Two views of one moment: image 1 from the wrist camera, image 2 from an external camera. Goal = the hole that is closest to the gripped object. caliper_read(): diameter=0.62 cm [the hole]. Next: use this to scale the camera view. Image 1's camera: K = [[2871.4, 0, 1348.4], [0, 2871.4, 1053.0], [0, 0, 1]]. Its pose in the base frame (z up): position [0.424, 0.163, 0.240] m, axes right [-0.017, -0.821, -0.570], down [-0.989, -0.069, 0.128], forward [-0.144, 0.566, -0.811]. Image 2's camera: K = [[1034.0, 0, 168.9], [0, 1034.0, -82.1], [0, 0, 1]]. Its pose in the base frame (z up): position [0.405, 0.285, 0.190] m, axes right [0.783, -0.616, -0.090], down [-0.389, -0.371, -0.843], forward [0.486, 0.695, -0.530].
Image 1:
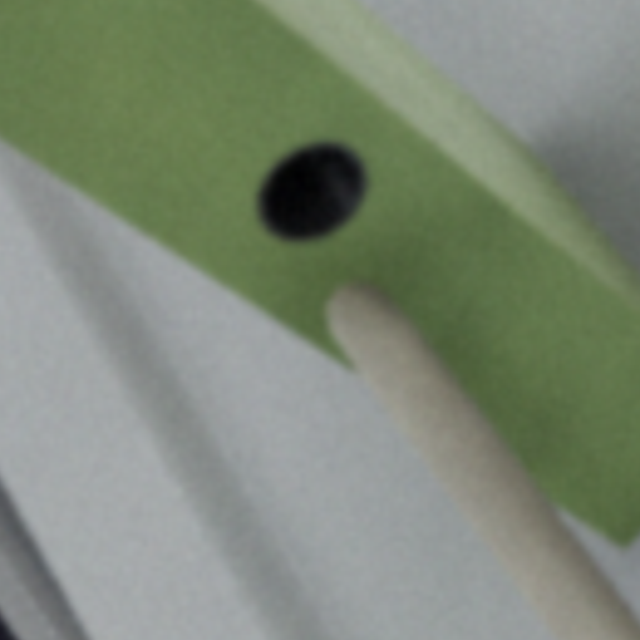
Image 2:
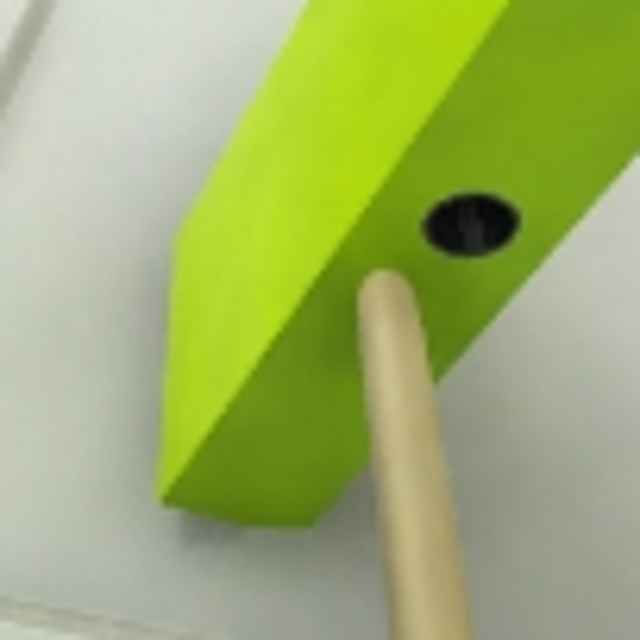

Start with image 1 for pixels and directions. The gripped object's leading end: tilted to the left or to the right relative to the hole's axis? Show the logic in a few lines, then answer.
Leading end at (351, 302)
20 mm back along its center line: (507, 510)
If it were straight, that would be at (520, 509)
The difference has a component of 10.9 px to the left
At about 16.7 px/mm, that's 10.9 / 16.7 = 0.7 mm
Its rear end leans asin(0.7 / 20) = 2° that way, so its leading end points to the right
Answer: right
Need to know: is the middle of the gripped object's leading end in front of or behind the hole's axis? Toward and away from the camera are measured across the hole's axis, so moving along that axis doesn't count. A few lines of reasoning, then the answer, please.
Image 1: leading end at (351, 302), hole at (312, 192)
Image 2: leading end at (384, 284), hole at (471, 225)
Let g be the gap along the axis, d the offset away from image 1's camera, and s the offset to the right in image 1
s ≈ -2.4 mm
In image 1 it looks 6.3 mm out along the axis: 0.72 g + 0.69 d + 0.01 s = 6.3
In image 2 it looks -7.3 mm across the axis (right is positive): -0.75 d + 0.66 s = -7.3
Solving: g = 1.5 mm, d = 7.6 mm
Answer: behind
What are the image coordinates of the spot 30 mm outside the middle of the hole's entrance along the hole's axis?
(579, 514)
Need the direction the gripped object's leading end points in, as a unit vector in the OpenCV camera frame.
[-0.59, -0.72, 0.36]
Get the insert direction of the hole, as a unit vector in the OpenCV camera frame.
[-0.62, -0.71, 0.33]
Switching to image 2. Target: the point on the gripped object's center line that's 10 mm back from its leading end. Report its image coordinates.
(400, 402)
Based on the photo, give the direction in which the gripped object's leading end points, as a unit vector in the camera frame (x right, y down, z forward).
[0.07, -0.50, 0.86]
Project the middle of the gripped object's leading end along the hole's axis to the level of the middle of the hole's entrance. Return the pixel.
(382, 267)
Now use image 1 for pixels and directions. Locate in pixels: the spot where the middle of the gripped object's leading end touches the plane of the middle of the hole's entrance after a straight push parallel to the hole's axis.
(339, 287)
